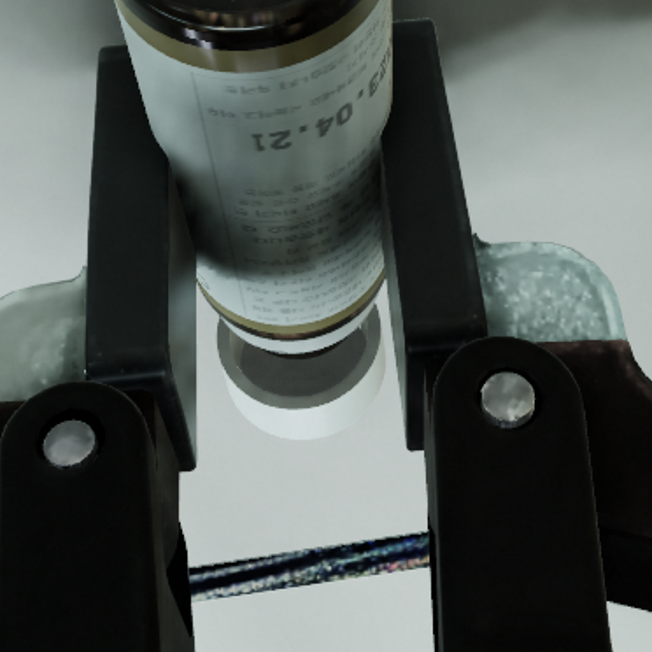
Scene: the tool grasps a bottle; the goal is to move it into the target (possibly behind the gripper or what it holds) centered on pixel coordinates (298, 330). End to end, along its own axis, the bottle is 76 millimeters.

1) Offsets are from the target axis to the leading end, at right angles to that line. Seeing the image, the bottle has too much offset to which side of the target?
The right

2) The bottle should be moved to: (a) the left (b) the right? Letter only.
a

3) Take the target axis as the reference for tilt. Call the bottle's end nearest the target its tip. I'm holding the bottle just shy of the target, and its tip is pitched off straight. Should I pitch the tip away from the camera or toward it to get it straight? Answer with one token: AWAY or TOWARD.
TOWARD

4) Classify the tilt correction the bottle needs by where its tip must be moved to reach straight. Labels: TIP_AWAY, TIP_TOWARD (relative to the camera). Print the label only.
TIP_TOWARD

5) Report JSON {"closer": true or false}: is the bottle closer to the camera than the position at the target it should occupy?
{"closer": false}

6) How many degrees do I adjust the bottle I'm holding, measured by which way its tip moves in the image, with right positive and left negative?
1.6°
